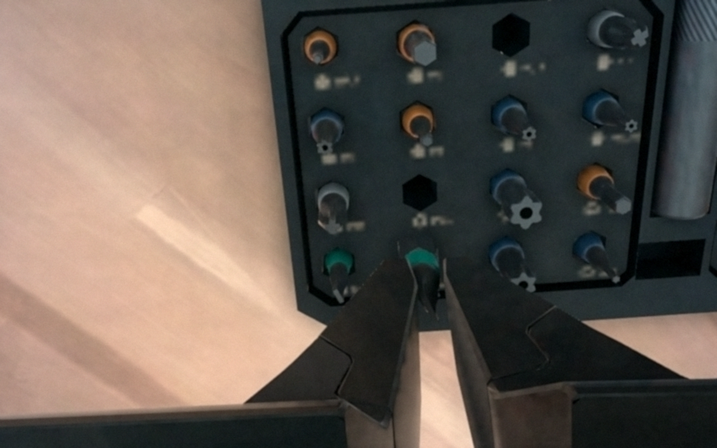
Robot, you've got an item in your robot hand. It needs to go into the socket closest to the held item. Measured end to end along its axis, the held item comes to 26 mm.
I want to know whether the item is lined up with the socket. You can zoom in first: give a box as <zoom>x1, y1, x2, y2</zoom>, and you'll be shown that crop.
<zoom>290, 170, 530, 410</zoom>
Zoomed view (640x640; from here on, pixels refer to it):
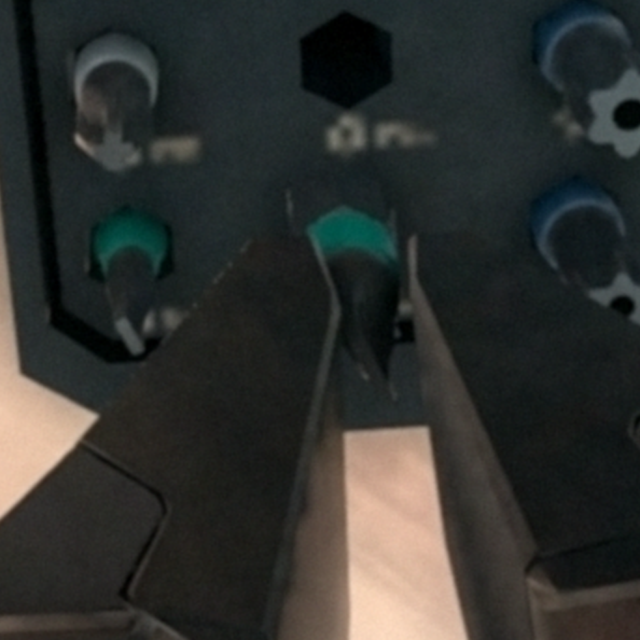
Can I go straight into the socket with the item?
No. Swing the item's back end 4° to the far side, pivoting on its leading end. Shift the item 3.9 mm right and 5.2 mm to the near side. Then push it straight in.
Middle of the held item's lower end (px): (333, 205)
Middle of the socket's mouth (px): (346, 60)
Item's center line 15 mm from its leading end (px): (353, 291)
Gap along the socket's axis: 13.4 mm
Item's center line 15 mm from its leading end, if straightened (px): (357, 304)
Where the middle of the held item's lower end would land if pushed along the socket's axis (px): (315, 133)
